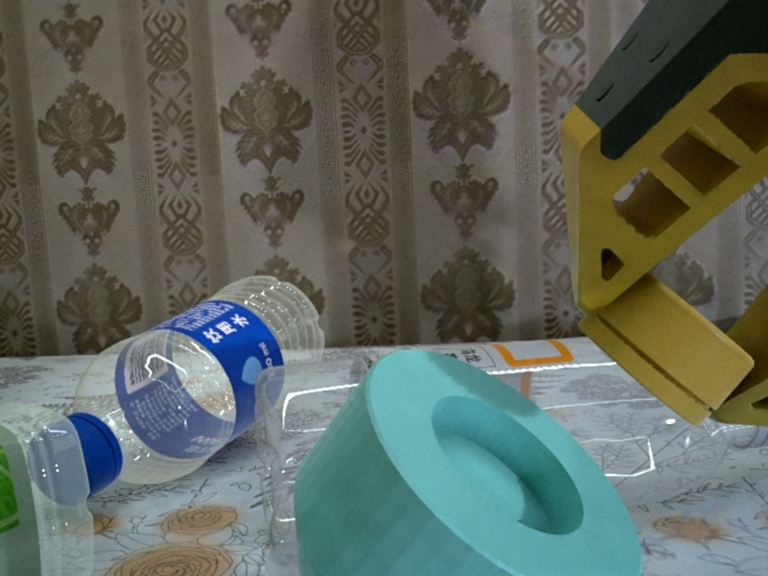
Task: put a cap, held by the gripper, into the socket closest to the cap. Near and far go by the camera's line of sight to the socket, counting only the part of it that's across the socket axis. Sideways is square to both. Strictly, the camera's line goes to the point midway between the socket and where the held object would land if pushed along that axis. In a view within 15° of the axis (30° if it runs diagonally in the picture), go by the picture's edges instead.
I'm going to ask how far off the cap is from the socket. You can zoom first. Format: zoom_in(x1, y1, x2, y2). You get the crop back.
zoom_in(308, 116, 768, 576)
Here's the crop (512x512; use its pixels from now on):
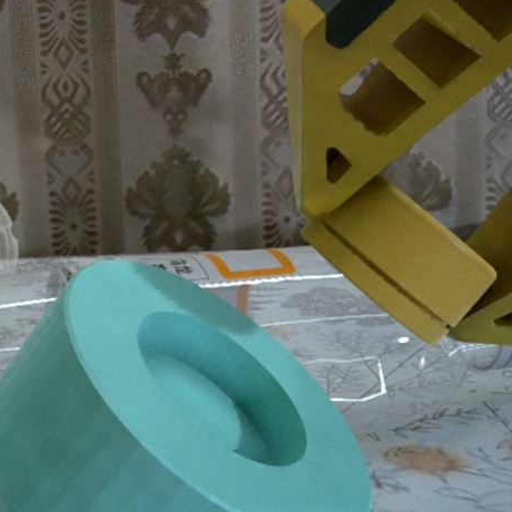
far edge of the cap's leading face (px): [367, 282]
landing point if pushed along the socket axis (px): [275, 390]
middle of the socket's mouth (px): [222, 384]
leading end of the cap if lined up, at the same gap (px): [315, 276]
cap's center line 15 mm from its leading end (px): [424, 222]
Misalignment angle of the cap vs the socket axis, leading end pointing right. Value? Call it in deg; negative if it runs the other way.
-1
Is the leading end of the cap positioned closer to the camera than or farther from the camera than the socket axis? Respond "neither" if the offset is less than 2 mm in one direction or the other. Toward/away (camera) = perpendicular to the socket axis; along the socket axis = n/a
farther
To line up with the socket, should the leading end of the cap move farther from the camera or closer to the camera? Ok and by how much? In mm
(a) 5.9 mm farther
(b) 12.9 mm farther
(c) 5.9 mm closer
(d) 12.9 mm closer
d
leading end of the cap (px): [365, 287]
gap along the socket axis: 25.9 mm
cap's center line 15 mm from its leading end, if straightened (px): [422, 223]
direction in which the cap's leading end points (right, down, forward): [-0.63, 0.76, 0.16]
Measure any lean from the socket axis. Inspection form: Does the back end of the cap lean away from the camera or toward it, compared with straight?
The back end leans 14° away from the camera.
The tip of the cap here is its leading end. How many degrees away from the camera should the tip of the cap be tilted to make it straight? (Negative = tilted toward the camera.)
14°
